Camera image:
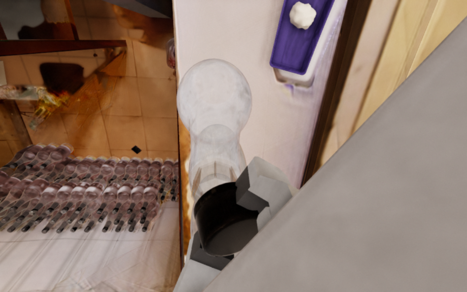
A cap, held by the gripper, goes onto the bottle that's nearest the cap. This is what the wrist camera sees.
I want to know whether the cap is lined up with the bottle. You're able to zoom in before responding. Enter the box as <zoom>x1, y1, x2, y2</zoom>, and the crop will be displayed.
<zoom>180, 130, 320, 270</zoom>
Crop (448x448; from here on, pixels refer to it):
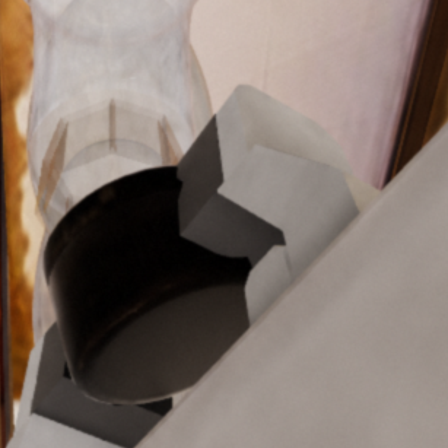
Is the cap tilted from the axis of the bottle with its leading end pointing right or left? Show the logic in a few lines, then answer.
Leading end at [142, 236]
10 mm back along its center line: [165, 294]
If it were straight, that would be at [145, 288]
The difference has a component of 20.3 px right
At about 7.34 px/mm, that's 20.3 / 7.34 = 2.8 mm
Its back end leans asin(2.8 / 10) = 16° that way, so its leading end points left
=> left
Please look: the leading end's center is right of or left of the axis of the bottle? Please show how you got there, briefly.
Leading end at [142, 236], bottle at [114, 210]
Gap along the axis ≈ 6.5 mm
Pushed straight on, it lands at [141, 207]
Its miss has a component of 26.4 px right
Scale that way ≈ 6.38 px/mm
Offset = 26.4 / 6.38 = 4.1 mm
=> right
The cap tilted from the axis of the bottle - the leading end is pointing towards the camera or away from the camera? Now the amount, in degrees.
towards, 12°
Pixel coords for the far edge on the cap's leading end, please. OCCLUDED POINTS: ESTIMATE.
[138, 293]
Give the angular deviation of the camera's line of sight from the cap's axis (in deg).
56°
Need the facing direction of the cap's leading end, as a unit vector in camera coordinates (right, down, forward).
[-0.35, -0.59, 0.73]
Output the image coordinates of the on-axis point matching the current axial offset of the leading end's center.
[114, 240]
